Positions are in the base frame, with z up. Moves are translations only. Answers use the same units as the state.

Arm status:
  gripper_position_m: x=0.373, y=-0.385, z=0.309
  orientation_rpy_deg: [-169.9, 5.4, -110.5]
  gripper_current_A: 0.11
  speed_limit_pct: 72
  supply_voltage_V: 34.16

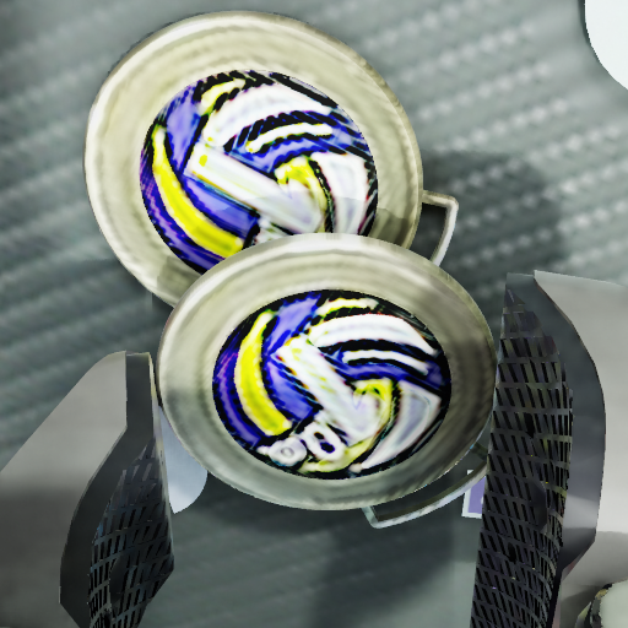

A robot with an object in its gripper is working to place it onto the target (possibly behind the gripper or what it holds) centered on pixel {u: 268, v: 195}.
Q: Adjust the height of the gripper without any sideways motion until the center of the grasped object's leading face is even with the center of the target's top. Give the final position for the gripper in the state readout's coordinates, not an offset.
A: x=0.373, y=-0.385, z=0.299
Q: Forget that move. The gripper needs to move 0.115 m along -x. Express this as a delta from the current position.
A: x=-0.115, y=0.000, z=0.000
